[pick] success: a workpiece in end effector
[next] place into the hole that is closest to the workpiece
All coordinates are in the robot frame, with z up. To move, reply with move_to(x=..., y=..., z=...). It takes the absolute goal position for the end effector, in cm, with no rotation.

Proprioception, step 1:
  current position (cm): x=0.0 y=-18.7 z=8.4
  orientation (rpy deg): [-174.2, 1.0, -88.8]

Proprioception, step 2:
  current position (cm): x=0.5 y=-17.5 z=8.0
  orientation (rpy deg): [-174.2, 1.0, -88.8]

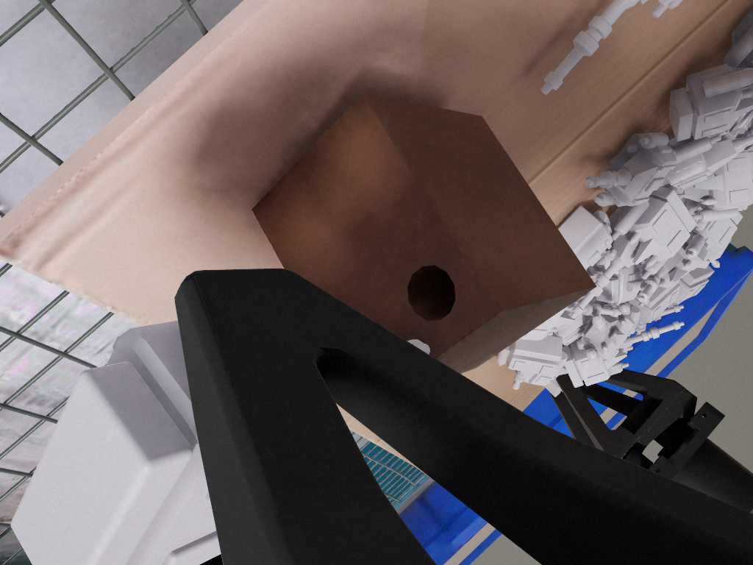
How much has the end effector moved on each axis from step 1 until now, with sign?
x=0.5 y=1.2 z=-0.4
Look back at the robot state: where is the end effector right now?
x=0.5 y=-17.5 z=8.0
